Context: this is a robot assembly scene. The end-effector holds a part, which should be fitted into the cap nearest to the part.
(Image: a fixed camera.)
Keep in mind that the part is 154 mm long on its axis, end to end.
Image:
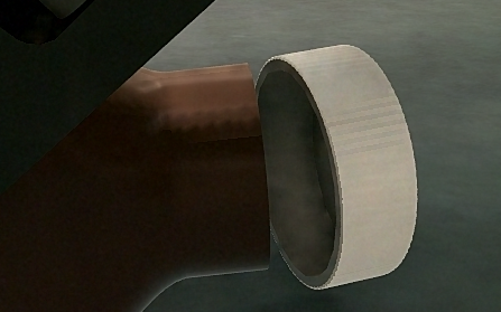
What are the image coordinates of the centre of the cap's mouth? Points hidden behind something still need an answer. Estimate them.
(292, 174)

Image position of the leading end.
(256, 167)

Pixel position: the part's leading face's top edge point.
(245, 63)

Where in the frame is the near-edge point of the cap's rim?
(331, 167)

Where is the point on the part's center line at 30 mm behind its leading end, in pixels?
(78, 186)

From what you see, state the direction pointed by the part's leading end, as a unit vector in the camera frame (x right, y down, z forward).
[0.99, -0.11, -0.02]

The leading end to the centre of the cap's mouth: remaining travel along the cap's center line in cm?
0.7 cm

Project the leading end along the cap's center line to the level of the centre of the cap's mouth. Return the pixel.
(293, 159)

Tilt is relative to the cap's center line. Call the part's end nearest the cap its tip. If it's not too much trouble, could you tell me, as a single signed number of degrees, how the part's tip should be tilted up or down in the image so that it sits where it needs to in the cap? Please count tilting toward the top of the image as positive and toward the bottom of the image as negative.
+5°

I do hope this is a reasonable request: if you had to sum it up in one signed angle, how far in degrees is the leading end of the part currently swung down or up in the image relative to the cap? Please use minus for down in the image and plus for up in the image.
-5°

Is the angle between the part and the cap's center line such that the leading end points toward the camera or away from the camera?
Toward
